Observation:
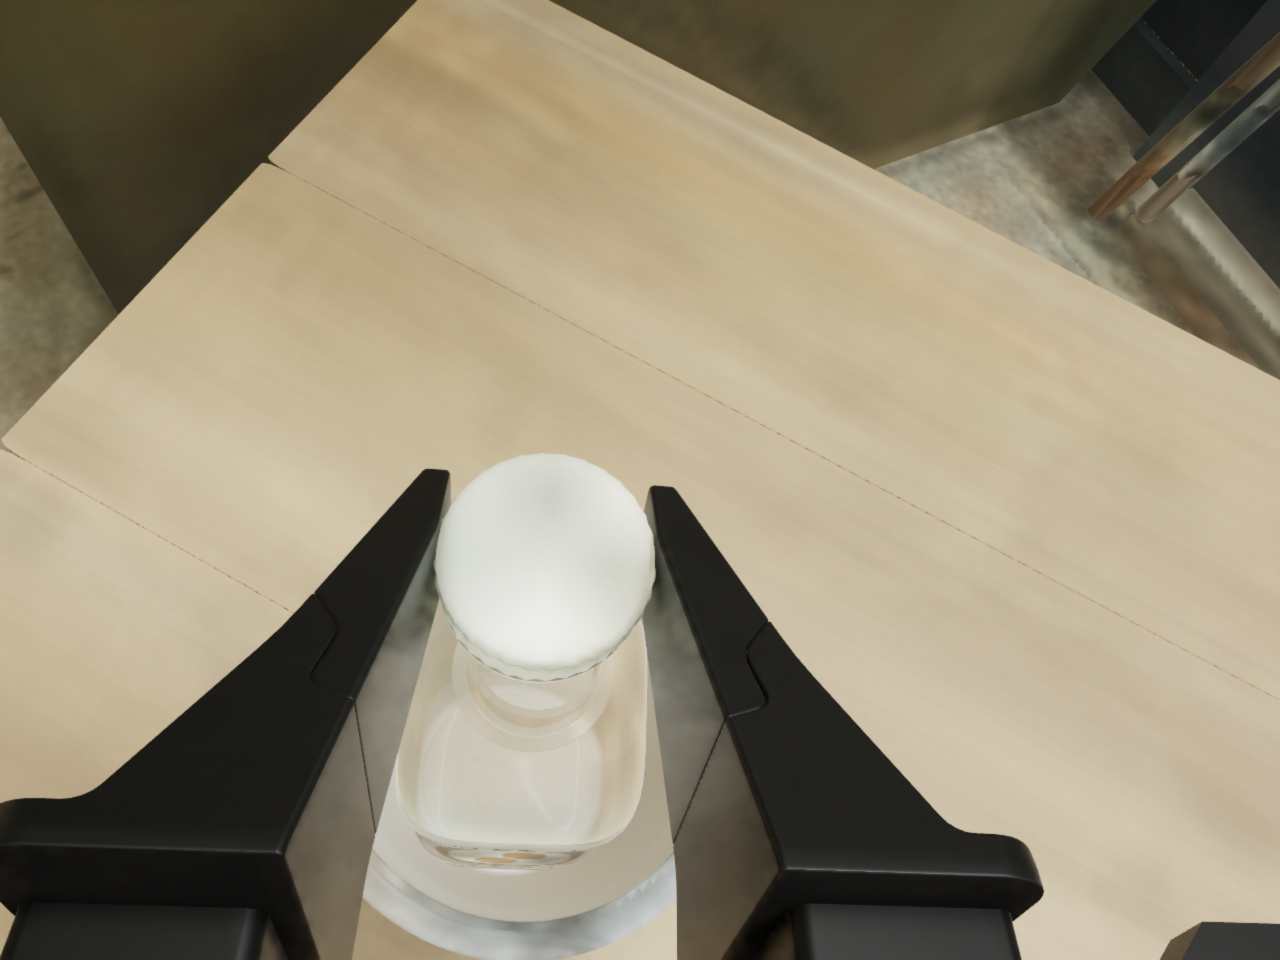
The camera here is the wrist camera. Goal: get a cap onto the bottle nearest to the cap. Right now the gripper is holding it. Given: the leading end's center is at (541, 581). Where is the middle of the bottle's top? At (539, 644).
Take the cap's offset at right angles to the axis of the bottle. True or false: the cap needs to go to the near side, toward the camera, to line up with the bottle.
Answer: True

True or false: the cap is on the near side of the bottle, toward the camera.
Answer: False

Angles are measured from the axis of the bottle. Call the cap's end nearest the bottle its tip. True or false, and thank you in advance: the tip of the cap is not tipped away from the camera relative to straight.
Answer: False

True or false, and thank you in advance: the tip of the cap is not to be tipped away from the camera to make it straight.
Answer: True

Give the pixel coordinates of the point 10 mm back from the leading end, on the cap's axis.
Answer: (544, 569)

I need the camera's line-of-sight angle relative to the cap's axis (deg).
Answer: 11 degrees

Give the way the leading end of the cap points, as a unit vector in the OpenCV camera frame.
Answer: [-0.13, 0.28, 0.95]

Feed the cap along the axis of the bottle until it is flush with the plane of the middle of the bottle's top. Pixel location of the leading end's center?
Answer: (538, 601)

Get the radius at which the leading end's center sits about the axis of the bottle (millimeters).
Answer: 7.4 mm
